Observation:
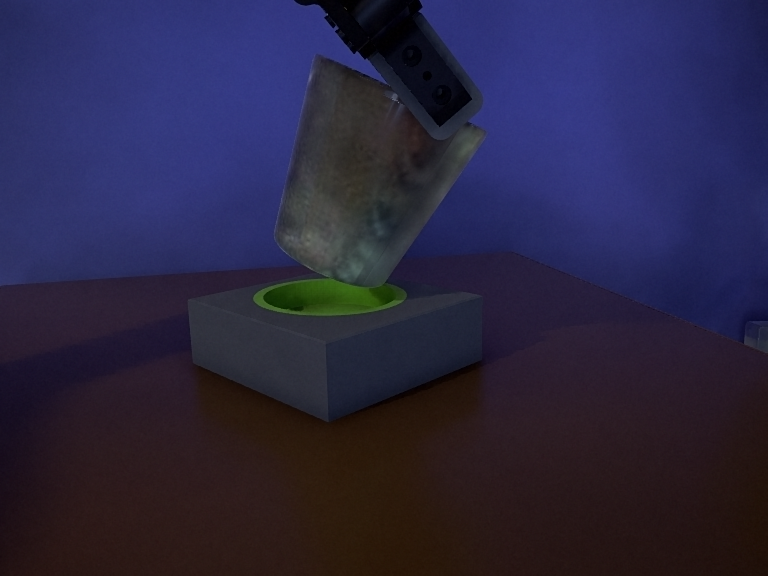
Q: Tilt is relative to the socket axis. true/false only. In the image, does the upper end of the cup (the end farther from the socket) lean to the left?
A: false
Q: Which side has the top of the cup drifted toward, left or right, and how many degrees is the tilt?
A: Right, 24°
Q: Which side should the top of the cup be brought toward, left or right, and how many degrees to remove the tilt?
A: Left, 24°
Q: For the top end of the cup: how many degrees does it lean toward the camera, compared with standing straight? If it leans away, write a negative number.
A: +6°
